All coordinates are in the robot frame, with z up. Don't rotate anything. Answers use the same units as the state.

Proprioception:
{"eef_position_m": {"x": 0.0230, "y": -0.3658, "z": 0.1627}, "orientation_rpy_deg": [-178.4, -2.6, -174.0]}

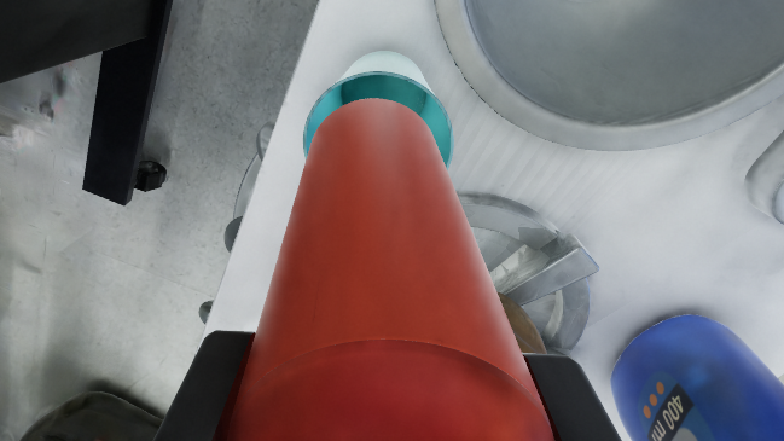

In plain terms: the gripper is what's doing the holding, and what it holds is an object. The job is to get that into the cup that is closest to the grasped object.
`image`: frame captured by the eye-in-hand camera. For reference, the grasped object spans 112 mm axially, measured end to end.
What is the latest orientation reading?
[-178.4, -2.6, -174.0]
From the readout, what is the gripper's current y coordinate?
-0.3658
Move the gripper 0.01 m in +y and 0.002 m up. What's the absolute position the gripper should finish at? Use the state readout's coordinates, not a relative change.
{"x": 0.0230, "y": -0.3558, "z": 0.1647}
